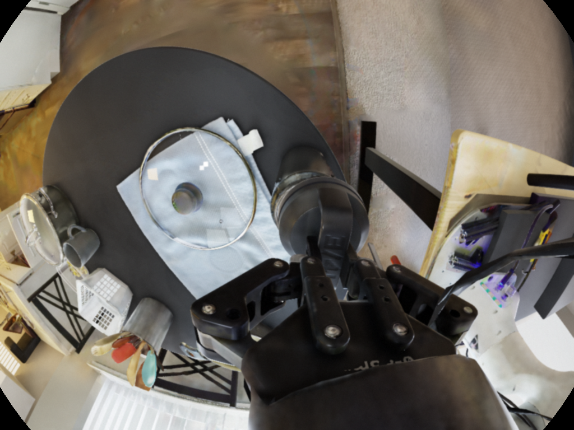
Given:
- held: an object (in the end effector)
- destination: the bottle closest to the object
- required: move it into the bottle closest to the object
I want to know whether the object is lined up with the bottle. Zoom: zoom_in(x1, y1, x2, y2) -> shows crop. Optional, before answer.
zoom_in(200, 110, 390, 300)
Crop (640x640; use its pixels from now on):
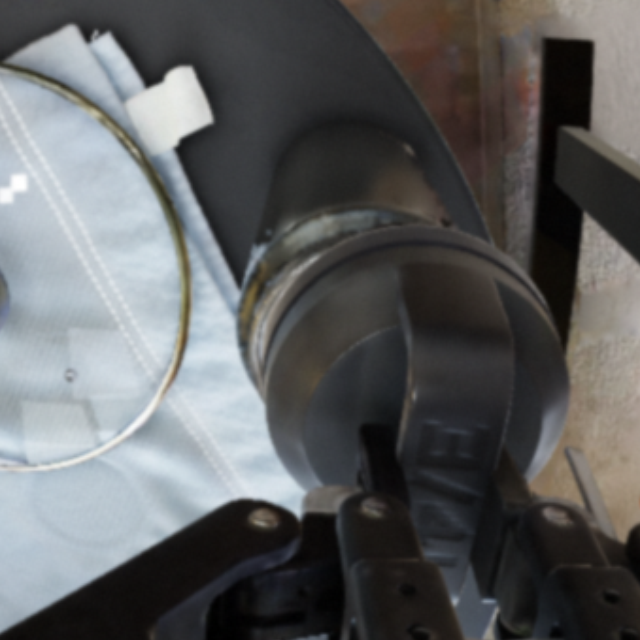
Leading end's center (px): (404, 331)
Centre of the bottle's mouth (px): (369, 357)
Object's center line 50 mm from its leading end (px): (421, 422)
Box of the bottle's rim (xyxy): [256, 250, 481, 451]
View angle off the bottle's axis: 27 degrees
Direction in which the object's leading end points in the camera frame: [0.05, -0.45, 0.89]
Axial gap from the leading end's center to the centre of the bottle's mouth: 0.0074 m
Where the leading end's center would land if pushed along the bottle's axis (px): (402, 321)
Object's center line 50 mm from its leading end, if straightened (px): (423, 419)
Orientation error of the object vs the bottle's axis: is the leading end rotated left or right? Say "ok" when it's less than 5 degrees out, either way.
ok
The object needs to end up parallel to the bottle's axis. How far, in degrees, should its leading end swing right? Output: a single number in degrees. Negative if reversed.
-1
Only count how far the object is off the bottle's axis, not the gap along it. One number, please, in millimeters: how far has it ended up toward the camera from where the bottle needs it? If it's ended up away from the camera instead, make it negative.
+10.2 mm
